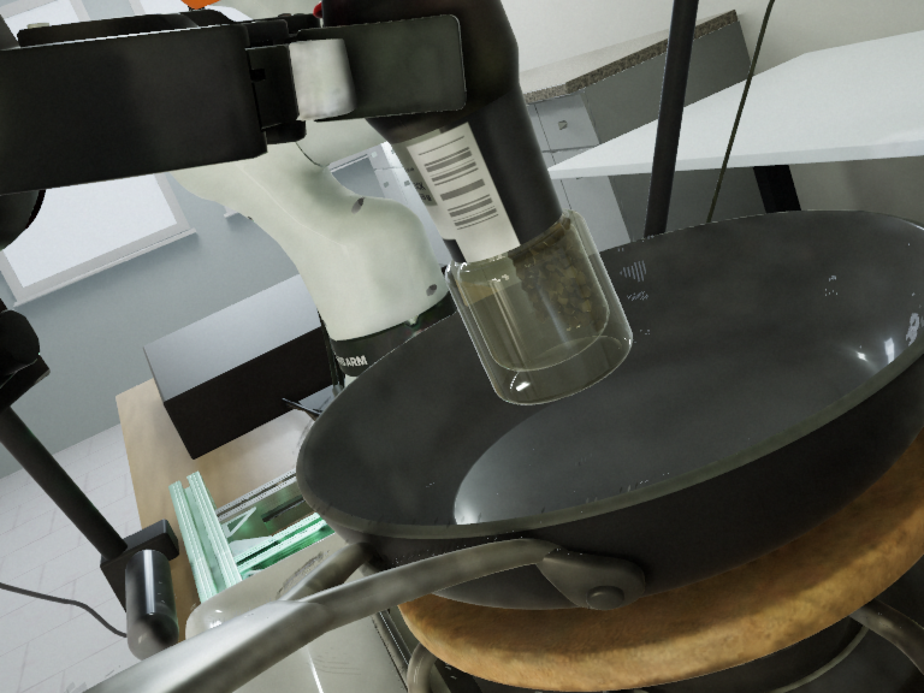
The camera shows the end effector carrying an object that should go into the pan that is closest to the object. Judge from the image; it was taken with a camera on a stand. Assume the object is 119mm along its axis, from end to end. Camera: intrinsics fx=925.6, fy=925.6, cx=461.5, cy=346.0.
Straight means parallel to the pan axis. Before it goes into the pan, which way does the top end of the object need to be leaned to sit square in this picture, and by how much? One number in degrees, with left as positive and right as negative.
-3.3°

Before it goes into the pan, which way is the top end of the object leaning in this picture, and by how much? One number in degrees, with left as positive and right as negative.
3.3°

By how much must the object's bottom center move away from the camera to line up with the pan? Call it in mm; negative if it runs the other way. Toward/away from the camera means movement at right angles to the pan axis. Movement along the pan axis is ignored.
24.9

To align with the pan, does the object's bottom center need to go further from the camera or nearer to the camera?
further

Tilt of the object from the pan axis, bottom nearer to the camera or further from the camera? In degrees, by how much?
4.0° further

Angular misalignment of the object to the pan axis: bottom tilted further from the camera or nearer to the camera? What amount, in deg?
4.0° further

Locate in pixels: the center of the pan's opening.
(599, 339)

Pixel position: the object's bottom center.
(565, 367)

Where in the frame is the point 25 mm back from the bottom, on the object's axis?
(532, 293)

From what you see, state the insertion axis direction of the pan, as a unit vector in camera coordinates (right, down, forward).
[0.36, 0.89, 0.29]

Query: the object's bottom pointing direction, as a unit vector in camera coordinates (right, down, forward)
[0.41, 0.84, 0.35]

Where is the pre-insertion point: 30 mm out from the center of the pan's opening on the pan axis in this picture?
(568, 252)

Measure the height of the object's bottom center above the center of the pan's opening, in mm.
4.0

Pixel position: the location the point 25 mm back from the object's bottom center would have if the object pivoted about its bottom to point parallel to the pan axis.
(536, 289)

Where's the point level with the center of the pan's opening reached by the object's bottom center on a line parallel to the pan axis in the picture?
(570, 379)
